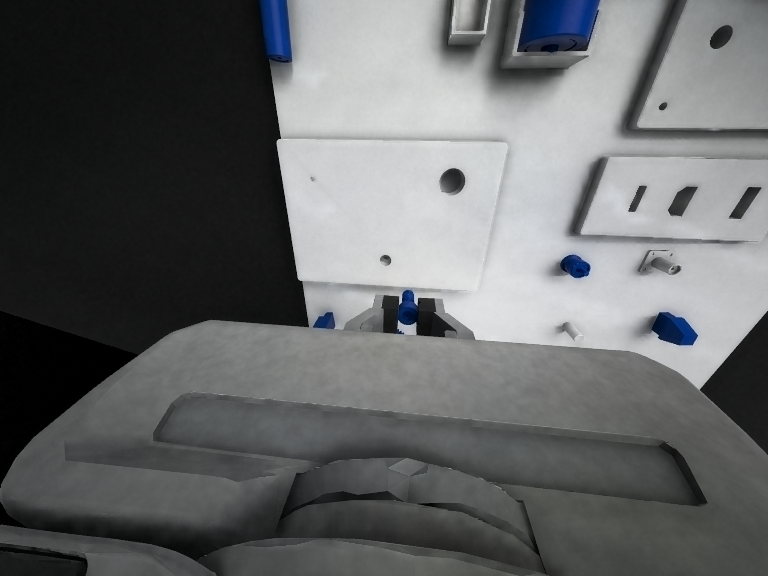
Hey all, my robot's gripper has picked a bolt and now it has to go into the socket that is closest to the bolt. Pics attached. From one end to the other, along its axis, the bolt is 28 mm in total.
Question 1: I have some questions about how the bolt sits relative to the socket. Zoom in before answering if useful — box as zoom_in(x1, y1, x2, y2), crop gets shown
zoom_in(350, 230, 450, 330)
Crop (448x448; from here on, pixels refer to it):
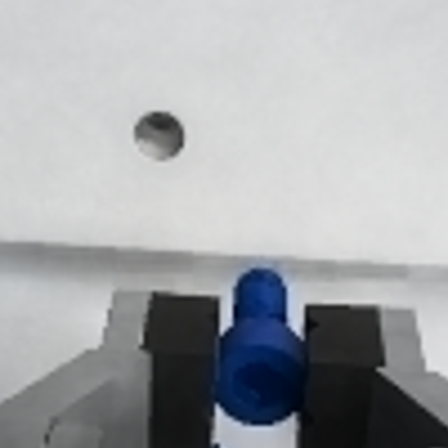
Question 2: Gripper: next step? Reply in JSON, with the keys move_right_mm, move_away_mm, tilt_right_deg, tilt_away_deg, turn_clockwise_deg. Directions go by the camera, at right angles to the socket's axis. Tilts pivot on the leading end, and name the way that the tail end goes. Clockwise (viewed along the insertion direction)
{"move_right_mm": -20.1, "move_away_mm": -9.3, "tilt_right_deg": 0, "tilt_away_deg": 3, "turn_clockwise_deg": 0}
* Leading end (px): (261, 291)
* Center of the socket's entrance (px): (158, 137)
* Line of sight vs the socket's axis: 22°
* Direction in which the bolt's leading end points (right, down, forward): [0.10, -0.41, 0.91]
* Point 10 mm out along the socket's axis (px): (153, 158)
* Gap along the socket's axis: 0.034 m
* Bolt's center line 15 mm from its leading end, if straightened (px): (259, 343)
